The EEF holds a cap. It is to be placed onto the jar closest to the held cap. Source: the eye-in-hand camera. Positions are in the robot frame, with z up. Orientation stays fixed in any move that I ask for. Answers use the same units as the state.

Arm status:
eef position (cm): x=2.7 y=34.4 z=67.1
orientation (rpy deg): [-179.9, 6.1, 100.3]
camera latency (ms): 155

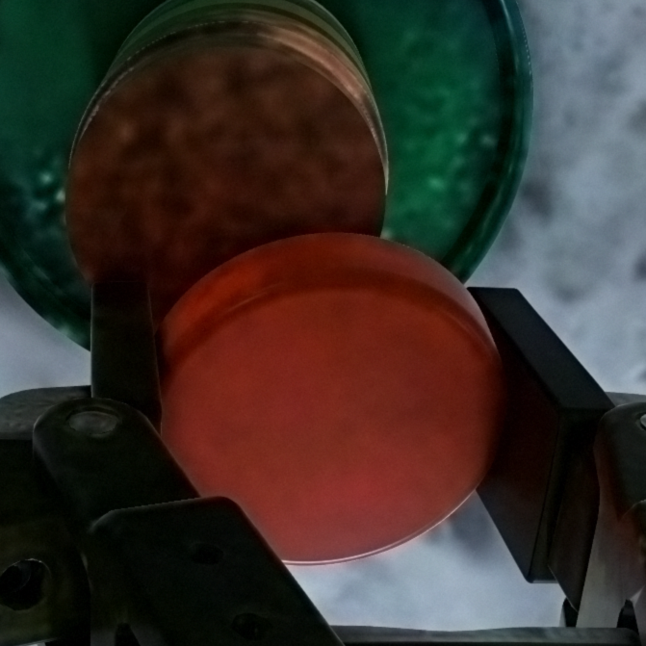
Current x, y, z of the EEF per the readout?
x=2.7 y=34.4 z=67.1
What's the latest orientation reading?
[-179.9, 6.1, 100.3]
